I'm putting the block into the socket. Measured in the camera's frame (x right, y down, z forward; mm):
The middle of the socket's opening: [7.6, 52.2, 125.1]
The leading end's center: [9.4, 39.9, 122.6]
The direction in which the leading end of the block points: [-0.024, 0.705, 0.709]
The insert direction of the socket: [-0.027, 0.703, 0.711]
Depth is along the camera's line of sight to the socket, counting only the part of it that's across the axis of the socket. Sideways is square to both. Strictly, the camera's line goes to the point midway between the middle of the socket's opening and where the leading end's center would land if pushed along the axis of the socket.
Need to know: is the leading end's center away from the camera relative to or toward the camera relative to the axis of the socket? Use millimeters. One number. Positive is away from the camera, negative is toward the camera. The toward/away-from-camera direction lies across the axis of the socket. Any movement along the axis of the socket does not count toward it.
7

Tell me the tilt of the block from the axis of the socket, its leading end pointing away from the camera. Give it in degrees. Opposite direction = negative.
0

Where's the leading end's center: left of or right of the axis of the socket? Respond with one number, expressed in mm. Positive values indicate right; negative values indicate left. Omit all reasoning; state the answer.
0
